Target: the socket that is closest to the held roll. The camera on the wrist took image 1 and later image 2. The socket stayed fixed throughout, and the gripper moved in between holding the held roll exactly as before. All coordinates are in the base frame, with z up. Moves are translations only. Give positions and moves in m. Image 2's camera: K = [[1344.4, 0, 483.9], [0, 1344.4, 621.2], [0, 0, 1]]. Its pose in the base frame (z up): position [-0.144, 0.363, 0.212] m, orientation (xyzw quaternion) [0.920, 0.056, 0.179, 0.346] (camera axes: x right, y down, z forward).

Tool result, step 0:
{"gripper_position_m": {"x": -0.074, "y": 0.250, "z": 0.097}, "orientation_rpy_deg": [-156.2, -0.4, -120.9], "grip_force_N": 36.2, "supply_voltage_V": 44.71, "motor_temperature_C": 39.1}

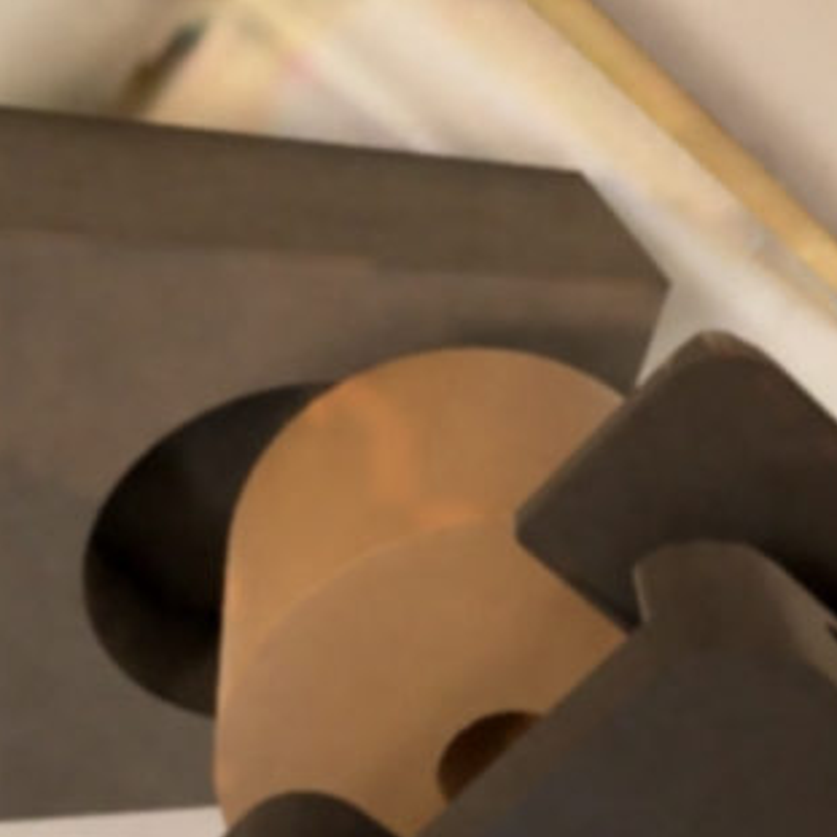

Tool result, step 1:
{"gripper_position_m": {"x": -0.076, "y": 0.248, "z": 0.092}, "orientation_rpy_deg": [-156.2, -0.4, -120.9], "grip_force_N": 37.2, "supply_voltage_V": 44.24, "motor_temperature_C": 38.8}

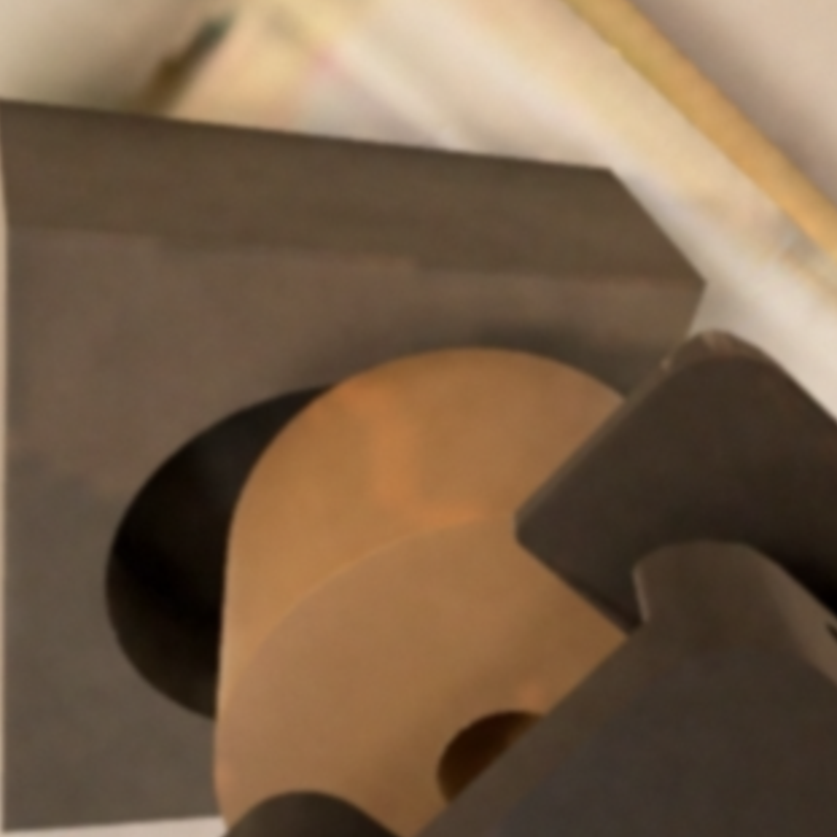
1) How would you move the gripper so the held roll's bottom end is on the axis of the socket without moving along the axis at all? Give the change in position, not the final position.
{"x": -0.015, "y": -0.012, "z": 0.000}
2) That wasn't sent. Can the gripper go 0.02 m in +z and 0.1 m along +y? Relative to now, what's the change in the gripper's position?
{"x": 0.000, "y": 0.100, "z": 0.020}
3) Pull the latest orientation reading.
[-156.2, -0.4, -120.9]
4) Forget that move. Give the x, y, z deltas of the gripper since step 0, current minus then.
{"x": -0.002, "y": -0.002, "z": -0.005}
